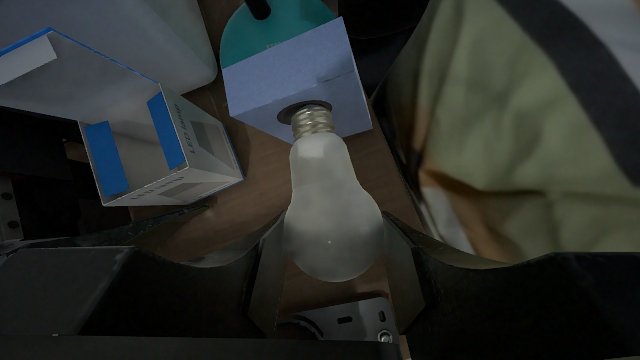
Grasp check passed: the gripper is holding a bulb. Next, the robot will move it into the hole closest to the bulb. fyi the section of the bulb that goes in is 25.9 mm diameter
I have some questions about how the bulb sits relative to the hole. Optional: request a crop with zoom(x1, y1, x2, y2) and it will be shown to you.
zoom(210, 30, 450, 270)
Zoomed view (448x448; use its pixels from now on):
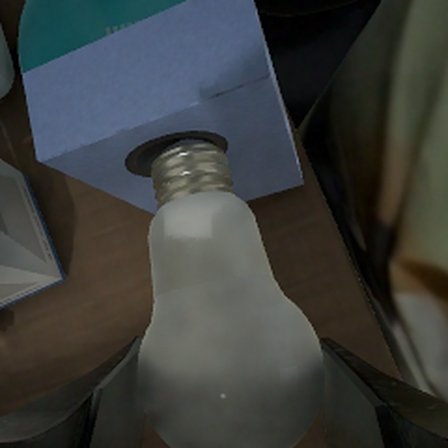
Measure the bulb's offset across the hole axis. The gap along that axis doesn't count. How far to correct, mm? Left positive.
4 mm
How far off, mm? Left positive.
-4 mm
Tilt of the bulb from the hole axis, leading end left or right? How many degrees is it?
Right, 1 degree
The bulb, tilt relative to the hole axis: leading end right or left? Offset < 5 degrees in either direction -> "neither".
neither
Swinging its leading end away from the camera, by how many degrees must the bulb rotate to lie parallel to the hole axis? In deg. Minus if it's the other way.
-1
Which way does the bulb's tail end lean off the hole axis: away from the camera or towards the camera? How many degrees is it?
Towards, 1 degree
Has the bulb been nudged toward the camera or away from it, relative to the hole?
Toward it
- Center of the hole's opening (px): x=177, y=156
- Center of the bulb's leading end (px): x=184, y=145
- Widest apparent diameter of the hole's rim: 85 px
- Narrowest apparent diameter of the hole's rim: 34 px
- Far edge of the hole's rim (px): x=180, y=171
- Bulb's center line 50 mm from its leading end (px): x=214, y=291
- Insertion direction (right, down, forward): [-0.21, -0.97, 0.11]
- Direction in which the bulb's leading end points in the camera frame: [-0.19, -0.97, 0.13]
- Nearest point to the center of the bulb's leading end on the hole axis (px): x=178, y=161
